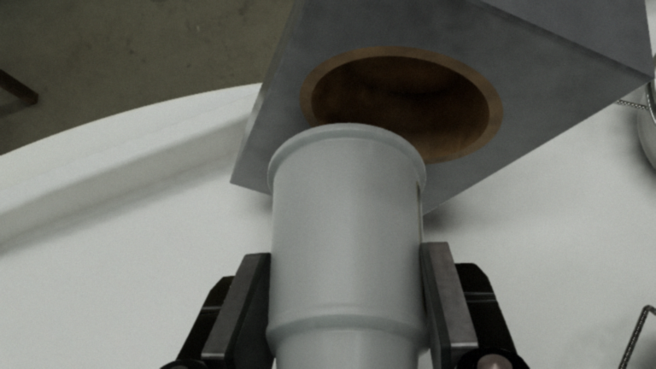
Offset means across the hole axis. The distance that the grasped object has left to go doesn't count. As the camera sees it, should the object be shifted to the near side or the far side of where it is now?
the near side
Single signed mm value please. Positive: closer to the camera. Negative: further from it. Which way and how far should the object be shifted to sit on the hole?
18.5
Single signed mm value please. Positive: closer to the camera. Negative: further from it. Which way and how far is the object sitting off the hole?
-18.5
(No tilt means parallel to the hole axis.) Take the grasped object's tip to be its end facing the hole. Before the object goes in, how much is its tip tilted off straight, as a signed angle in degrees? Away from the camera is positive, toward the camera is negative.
+12.9°
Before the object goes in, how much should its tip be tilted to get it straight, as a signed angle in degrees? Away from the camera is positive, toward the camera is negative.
-12.9°
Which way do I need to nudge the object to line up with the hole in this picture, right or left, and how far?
Right, 11.5 mm
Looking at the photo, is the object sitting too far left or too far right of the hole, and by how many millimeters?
Too far left, 11.5 mm
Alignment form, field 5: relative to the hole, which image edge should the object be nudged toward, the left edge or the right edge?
Right edge
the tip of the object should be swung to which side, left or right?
right
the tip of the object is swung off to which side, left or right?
left
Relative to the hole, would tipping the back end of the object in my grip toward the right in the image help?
No
